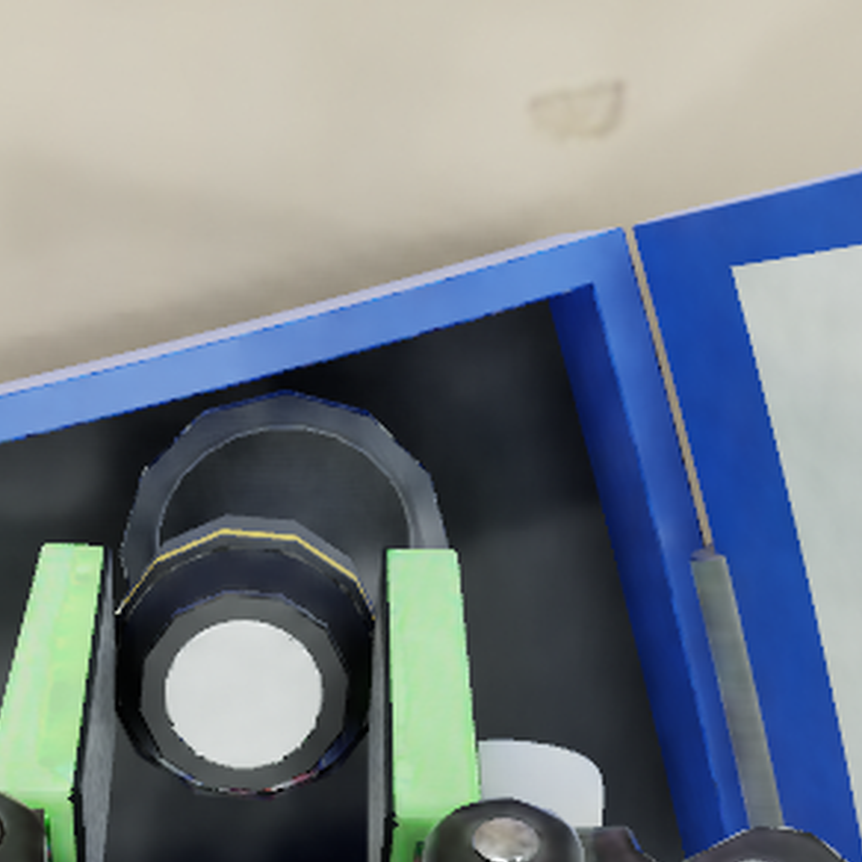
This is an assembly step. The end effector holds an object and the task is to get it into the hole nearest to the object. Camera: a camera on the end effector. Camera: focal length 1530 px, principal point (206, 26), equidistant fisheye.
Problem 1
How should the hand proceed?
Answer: Shift the object 4.2 mm right and 7.1 mm up in the image. Then push it straight in.
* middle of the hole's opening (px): (285, 556)
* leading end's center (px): (248, 637)
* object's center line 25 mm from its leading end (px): (243, 696)
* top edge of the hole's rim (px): (285, 424)
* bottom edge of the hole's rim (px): (284, 683)
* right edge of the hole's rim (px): (419, 553)
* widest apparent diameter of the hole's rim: 265 px
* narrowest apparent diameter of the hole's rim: 254 px
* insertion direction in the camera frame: [0.03, 0.16, 0.99]
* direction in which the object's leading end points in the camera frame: [0.05, 0.17, 0.98]
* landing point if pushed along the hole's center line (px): (249, 613)
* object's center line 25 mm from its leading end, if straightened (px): (246, 699)
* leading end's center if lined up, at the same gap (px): (287, 576)
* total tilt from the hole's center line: 1°
